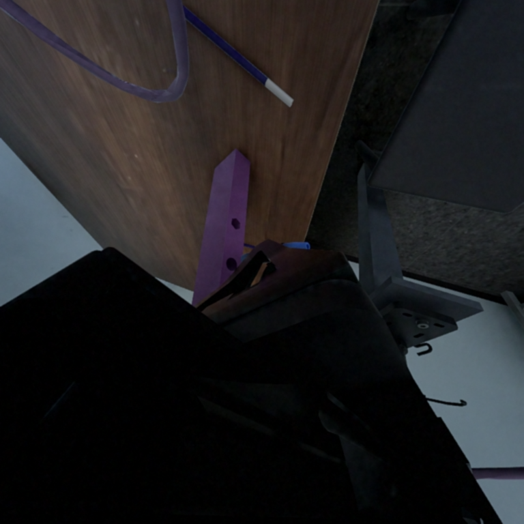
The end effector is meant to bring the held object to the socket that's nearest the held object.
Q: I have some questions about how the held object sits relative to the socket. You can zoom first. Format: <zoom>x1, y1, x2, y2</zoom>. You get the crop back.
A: <zoom>190, 230, 290, 330</zoom>
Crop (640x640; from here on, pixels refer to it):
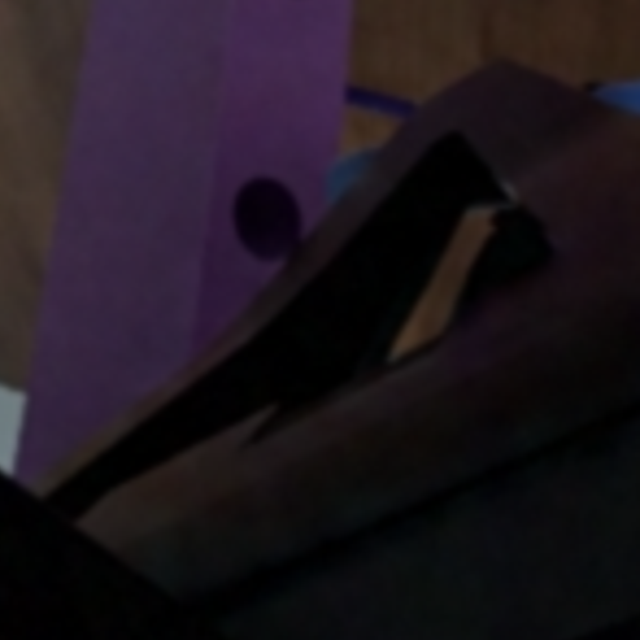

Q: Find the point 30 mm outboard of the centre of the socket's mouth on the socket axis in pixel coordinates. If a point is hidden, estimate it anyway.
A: (433, 169)

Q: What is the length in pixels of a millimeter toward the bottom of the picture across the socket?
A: 7.5

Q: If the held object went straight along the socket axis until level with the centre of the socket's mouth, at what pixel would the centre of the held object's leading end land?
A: (249, 221)

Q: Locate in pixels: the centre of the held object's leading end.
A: (353, 189)

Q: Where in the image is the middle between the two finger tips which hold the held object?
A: (516, 157)

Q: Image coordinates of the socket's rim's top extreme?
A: (255, 177)

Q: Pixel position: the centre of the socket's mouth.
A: (268, 219)

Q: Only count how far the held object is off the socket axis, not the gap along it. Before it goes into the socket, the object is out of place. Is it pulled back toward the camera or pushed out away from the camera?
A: Pulled back

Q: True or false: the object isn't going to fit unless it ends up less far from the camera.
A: False

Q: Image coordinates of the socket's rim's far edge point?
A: (300, 209)

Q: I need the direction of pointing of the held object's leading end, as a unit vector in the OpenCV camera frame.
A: [-0.69, 0.12, 0.71]

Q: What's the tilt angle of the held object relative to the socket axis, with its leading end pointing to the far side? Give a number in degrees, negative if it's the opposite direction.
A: +6
